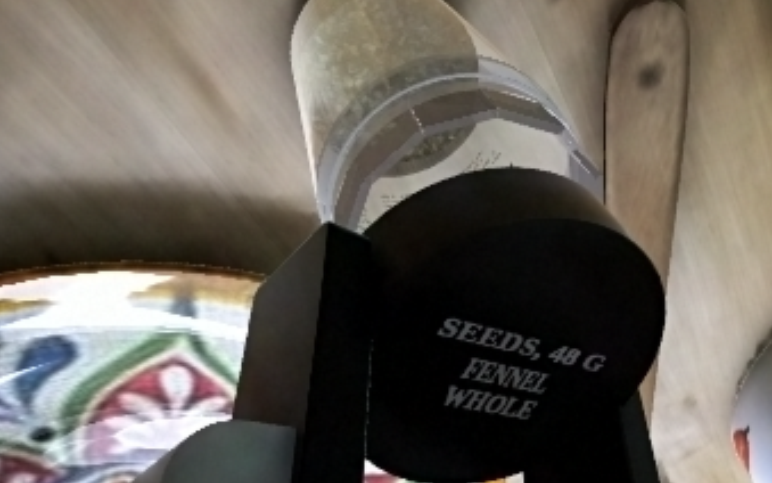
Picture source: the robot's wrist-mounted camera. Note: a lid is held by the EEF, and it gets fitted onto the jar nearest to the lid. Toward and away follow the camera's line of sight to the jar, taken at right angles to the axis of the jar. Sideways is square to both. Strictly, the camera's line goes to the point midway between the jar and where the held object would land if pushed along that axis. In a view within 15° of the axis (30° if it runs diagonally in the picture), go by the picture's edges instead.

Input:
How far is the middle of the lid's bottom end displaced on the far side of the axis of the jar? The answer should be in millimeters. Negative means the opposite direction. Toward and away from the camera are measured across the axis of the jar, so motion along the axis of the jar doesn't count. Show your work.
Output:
Leading end at (480, 306), jar at (480, 240)
Gap along the axis ≈ 4.6 mm
Pushed straight on, it lands at (471, 289)
Its miss has a component of 38.9 px to the far side
Scale that way ≈ 5.2 px/mm
Offset = 38.9 / 5.2 = 7.5 mm
=> 7.5
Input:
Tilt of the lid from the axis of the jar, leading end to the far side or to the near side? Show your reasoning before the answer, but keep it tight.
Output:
Leading end at (480, 306)
10 mm back along its center line: (503, 352)
If it were straight, that would be at (501, 350)
The difference has a component of 2.7 px to the far side
At about 5.26 px/mm, that's 2.7 / 5.26 = 0.5 mm
Its rear end leans asin(0.5 / 10) = 3° that way, so its leading end points to the near side
=> near side
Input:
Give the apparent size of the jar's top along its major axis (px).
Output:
274 px
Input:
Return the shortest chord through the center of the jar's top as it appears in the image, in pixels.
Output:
221 px
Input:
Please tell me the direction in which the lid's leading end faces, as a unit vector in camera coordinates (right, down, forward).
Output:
[-0.29, -0.51, 0.81]
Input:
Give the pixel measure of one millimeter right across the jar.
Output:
6.7
